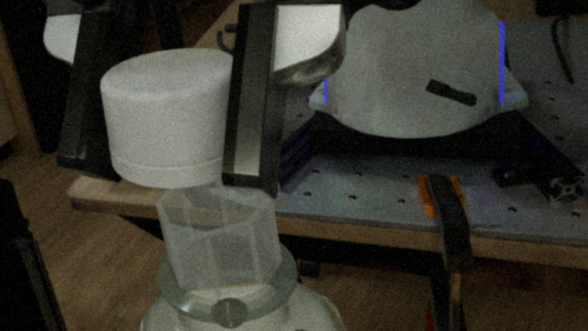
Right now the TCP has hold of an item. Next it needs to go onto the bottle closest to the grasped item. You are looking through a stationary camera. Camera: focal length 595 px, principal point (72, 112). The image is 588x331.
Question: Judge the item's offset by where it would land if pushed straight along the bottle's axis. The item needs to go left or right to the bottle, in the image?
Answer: Right

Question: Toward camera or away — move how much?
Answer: 4.8 mm toward the camera.

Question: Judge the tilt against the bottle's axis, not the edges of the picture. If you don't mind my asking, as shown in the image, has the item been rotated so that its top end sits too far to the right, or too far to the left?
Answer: Its top end sits 3° too far to the right.

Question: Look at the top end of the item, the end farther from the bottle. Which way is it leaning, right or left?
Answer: Right
